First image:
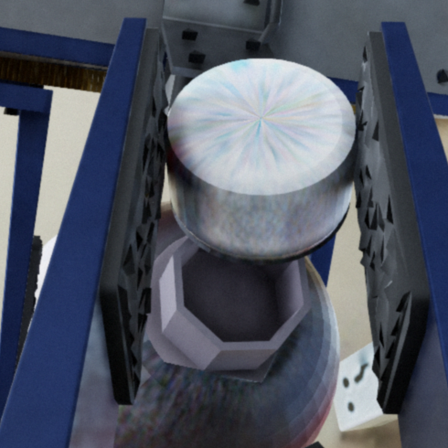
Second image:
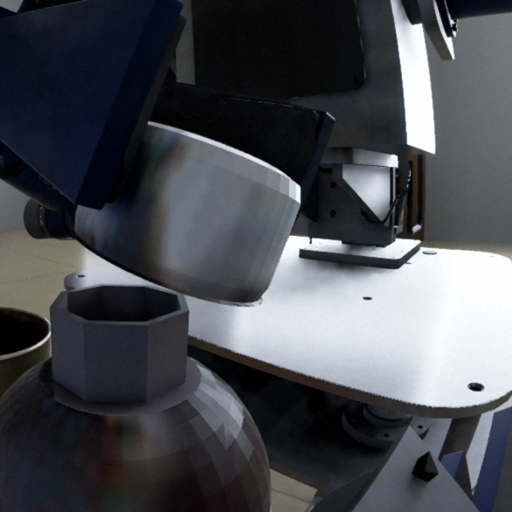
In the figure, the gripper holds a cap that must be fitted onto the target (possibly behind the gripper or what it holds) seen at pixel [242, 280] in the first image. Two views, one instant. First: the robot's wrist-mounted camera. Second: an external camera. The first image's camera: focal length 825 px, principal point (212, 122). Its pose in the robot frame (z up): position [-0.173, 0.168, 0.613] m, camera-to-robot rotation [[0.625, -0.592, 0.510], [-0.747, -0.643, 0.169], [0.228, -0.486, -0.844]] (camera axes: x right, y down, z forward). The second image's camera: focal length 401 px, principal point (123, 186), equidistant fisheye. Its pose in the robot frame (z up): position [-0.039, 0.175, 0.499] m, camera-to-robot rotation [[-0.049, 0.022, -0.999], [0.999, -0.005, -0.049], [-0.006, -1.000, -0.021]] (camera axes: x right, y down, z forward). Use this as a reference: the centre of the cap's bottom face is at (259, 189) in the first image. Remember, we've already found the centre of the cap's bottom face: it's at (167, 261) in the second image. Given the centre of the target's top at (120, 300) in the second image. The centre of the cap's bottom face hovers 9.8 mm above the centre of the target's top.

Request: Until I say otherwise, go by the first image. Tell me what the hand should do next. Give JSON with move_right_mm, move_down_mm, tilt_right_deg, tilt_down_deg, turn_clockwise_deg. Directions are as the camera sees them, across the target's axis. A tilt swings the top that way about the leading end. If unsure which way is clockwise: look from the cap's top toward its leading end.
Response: {"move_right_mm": -0.8, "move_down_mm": 13.5, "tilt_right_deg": 15, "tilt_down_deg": 14, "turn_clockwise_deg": 0}
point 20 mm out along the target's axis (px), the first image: (274, 239)
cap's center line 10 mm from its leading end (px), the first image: (259, 152)
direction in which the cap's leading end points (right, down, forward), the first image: [0.04, 0.69, 0.73]
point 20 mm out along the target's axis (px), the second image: (120, 194)
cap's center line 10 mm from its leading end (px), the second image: (190, 202)
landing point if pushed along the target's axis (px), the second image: (166, 320)
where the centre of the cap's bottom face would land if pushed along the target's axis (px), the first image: (245, 211)
